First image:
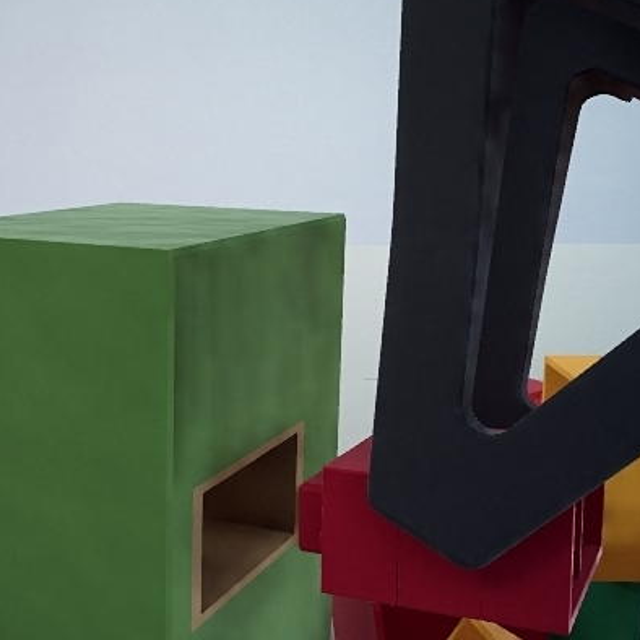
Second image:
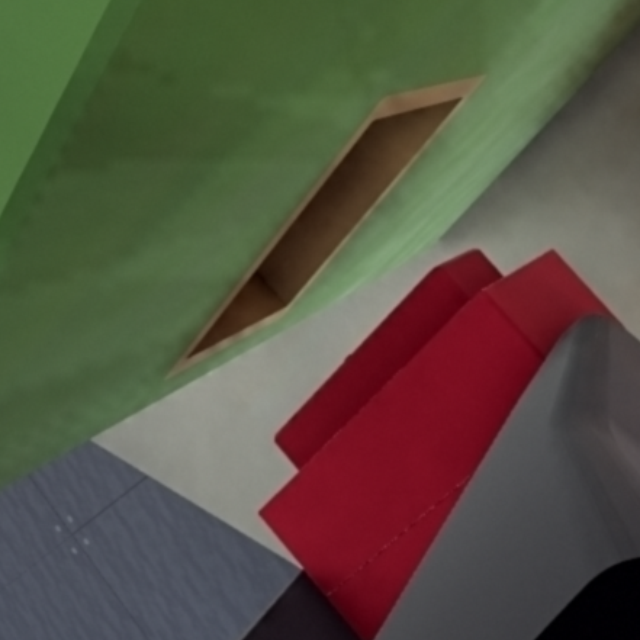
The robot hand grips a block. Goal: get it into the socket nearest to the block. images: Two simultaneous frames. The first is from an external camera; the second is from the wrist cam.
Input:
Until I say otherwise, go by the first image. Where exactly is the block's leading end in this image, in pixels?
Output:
(329, 494)
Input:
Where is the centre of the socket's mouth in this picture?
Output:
(253, 516)
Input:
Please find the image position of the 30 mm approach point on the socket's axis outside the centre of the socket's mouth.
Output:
(466, 556)
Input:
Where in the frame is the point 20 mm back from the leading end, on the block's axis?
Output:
(479, 513)
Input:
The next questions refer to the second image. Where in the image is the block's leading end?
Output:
(369, 344)
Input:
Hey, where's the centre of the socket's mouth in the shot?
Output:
(321, 231)
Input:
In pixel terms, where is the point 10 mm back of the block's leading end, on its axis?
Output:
(444, 430)
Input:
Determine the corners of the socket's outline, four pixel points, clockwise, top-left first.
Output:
(373, 119), (464, 96), (286, 306), (184, 360)
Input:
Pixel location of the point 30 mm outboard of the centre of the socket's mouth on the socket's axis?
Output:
(537, 470)
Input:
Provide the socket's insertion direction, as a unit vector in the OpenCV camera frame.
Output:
[-0.67, -0.74, 0.06]
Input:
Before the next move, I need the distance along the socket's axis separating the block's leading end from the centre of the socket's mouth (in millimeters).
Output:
11.4
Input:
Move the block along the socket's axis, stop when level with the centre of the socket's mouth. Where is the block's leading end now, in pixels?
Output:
(284, 249)
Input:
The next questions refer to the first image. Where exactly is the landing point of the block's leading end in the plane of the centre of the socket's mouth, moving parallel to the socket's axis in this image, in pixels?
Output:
(252, 480)
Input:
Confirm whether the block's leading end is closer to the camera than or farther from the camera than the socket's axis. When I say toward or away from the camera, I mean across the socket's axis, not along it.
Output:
closer
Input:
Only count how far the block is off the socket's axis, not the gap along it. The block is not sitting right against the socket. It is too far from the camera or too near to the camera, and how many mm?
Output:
Too near to the camera, by 2.4 mm.
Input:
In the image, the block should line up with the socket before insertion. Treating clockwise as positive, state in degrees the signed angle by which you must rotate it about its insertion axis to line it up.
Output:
-3°
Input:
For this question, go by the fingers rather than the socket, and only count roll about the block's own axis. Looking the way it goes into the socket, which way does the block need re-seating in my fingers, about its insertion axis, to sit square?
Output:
Clockwise
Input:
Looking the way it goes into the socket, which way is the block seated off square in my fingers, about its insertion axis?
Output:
Counterclockwise
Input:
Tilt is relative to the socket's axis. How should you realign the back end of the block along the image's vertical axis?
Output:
Tilt it down
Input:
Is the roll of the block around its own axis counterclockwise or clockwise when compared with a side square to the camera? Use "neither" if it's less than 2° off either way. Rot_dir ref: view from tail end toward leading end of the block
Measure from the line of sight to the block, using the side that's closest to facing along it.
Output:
counterclockwise
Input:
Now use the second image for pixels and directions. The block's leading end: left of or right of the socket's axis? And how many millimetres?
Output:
3.6 mm left
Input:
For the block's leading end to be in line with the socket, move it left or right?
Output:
right
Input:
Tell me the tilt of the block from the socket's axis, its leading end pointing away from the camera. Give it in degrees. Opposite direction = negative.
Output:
2
